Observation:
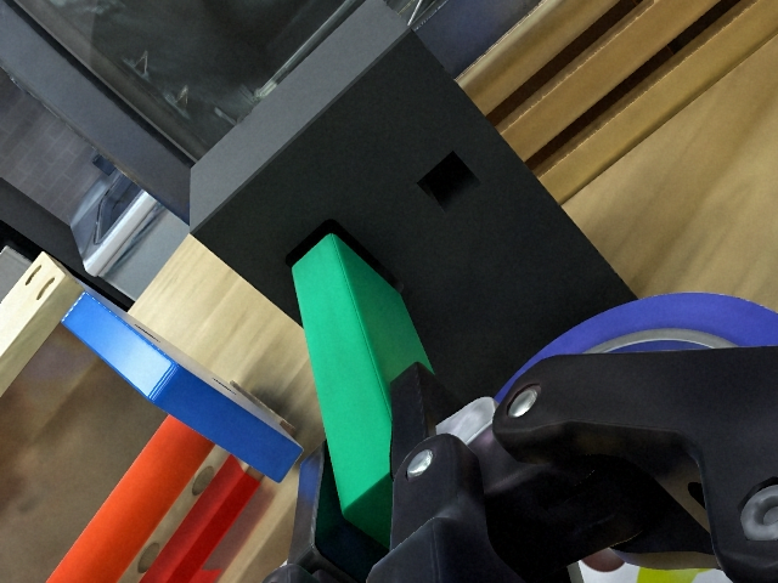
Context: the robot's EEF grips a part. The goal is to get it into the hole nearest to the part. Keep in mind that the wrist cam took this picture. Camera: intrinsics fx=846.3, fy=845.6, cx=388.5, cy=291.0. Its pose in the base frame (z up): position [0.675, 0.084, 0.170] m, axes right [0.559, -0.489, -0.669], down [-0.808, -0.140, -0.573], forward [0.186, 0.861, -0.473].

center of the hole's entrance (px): (345, 274)
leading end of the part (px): (347, 283)
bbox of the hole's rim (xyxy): [281, 215, 406, 328]
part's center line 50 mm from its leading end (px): (383, 393)
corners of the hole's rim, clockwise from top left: (281, 260), (330, 215), (406, 287), (359, 328)
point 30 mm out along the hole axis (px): (364, 331)
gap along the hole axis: 0.85 cm
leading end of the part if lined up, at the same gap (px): (350, 289)
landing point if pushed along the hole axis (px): (342, 268)
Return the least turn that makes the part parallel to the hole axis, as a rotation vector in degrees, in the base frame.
[0, 0, 0]
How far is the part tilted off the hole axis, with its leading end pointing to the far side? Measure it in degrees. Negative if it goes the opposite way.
0
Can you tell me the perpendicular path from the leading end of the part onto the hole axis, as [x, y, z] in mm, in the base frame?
[-0.6, 0.3, -1.8]
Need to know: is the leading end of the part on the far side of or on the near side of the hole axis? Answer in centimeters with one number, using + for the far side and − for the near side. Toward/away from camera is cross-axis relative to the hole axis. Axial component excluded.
-0.19
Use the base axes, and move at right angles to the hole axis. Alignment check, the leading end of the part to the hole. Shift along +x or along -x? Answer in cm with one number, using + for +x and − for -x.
-0.06
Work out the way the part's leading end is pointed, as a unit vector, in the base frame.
[0.44, 0.90, -0.01]
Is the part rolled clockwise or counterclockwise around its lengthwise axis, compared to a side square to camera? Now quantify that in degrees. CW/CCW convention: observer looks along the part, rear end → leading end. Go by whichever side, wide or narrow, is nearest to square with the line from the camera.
counterclockwise, 27°
